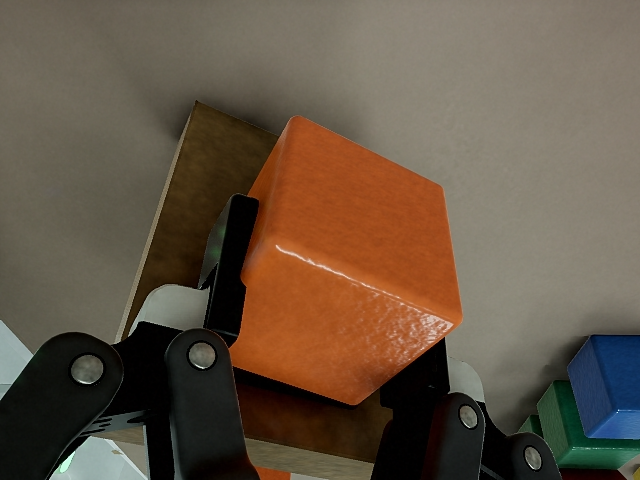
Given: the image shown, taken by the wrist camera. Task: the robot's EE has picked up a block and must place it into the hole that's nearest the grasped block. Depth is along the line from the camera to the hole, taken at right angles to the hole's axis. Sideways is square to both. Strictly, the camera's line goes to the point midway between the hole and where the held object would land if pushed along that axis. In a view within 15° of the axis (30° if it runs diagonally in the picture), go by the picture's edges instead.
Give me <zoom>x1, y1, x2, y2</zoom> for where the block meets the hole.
<zoom>100, 140, 440, 480</zoom>
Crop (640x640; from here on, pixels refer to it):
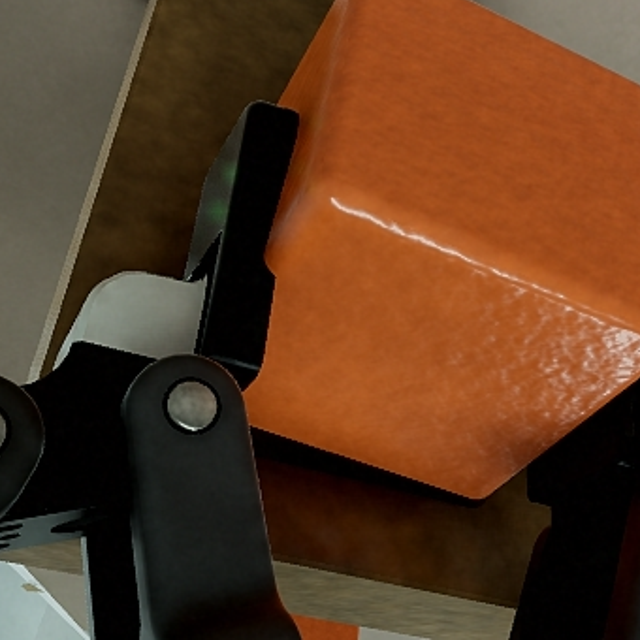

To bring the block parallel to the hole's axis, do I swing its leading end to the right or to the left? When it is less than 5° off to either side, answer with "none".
none

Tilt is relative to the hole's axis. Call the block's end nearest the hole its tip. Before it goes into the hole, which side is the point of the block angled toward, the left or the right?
It's angled toward the right.

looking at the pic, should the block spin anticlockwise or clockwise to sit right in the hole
anticlockwise

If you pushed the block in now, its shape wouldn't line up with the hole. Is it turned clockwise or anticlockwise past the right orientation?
It's turned clockwise past it.

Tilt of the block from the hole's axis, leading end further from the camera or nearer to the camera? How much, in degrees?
Nearer, 4°

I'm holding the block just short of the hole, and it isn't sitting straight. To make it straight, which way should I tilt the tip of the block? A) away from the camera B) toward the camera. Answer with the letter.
A

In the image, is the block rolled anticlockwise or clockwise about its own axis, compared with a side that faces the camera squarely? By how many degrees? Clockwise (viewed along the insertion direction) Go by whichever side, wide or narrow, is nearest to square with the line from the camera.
Anticlockwise, 25°

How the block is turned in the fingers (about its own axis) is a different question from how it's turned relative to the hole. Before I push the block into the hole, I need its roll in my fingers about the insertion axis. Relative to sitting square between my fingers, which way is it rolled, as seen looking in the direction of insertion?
Clockwise

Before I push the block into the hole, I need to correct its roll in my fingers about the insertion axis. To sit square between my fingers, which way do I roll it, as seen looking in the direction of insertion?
Counterclockwise

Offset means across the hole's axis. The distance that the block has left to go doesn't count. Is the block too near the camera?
Yes

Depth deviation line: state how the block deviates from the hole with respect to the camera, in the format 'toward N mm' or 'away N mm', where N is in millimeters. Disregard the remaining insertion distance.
toward 2.6 mm
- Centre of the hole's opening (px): (354, 327)
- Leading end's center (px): (354, 323)
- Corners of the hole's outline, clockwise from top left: (233, 158), (486, 247), (487, 511), (175, 437)
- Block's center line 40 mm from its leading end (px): (480, 169)
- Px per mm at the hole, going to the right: 6.1
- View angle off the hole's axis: 37°
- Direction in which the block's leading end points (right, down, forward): [-0.46, 0.61, 0.65]
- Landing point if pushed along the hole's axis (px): (343, 334)
